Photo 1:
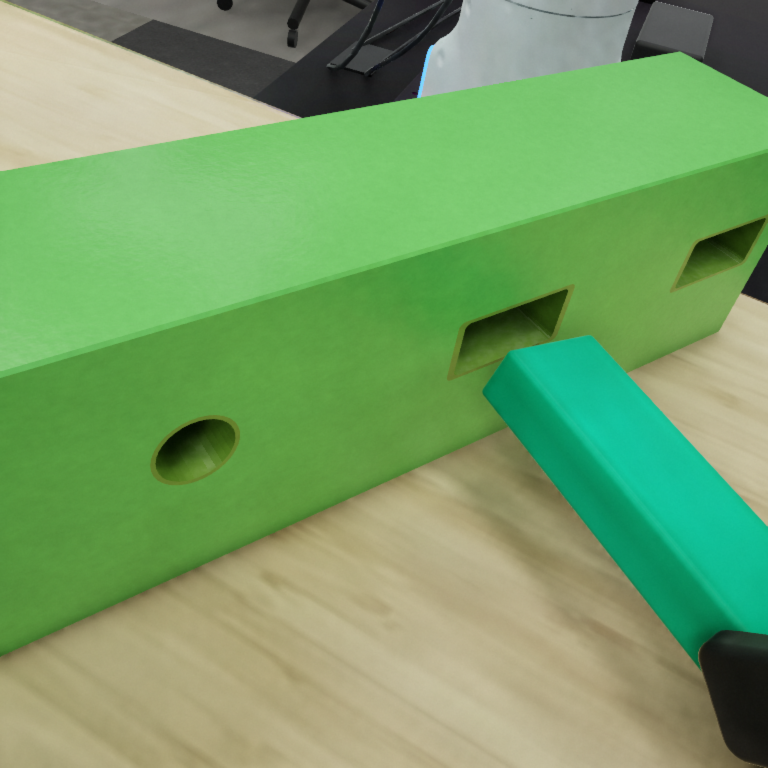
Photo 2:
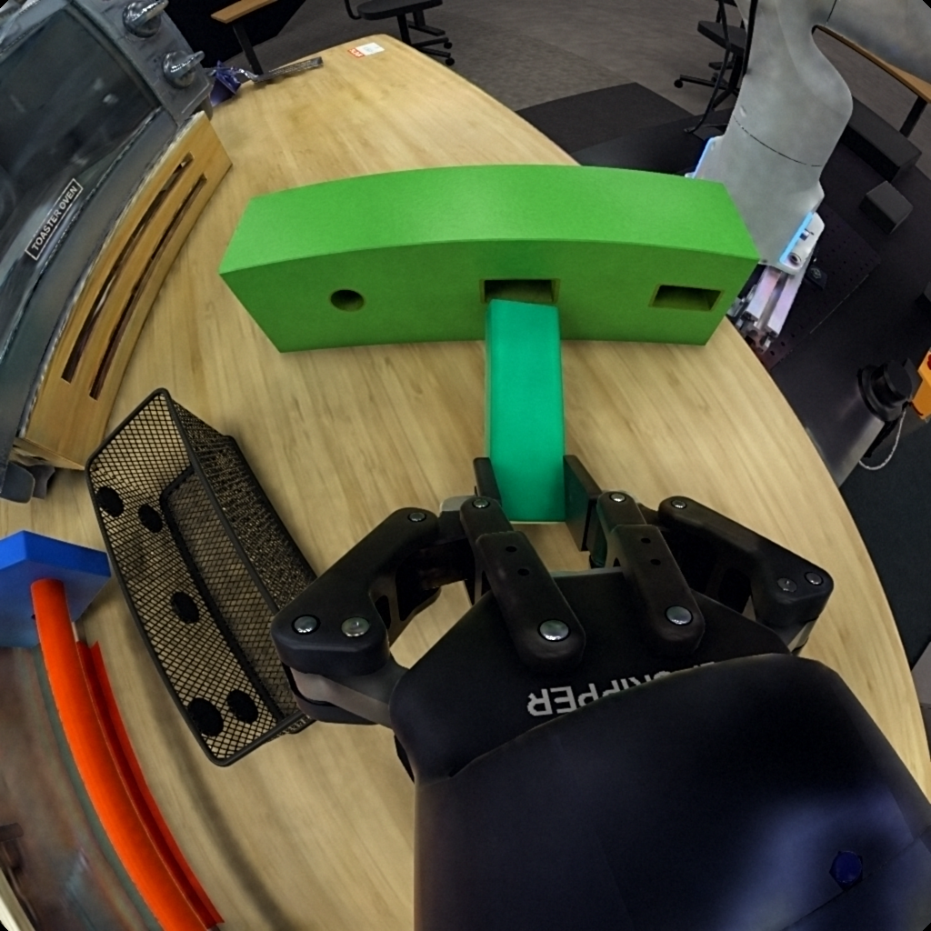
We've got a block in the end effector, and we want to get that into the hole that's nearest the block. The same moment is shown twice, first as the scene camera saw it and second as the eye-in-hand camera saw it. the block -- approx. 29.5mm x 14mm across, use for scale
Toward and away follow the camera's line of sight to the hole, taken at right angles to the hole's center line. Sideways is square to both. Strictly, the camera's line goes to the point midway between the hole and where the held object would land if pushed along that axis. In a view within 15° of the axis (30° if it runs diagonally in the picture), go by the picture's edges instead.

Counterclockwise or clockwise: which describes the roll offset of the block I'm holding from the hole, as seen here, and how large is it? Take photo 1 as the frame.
Clockwise, 13°.
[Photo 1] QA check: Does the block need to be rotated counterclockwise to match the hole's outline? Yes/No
Yes
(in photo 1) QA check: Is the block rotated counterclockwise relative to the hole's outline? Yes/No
No
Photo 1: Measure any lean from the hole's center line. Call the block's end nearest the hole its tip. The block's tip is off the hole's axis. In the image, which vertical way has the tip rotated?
Up
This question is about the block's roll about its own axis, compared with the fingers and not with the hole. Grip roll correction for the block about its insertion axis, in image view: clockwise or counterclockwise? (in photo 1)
counterclockwise
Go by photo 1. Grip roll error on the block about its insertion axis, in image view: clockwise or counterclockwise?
clockwise
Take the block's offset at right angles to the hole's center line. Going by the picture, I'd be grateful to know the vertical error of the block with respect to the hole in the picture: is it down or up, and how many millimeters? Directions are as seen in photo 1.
Down, 1.1 mm
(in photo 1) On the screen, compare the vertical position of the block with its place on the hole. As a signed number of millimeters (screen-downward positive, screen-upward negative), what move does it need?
-1.1 mm
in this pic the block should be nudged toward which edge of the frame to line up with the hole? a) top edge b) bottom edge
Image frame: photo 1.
a
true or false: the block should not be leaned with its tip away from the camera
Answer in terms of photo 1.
false
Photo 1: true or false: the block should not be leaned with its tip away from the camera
false
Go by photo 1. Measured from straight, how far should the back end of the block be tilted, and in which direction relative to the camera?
5°, toward the camera
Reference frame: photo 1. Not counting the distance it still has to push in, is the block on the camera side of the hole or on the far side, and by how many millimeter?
On the far side, 1.6 mm.
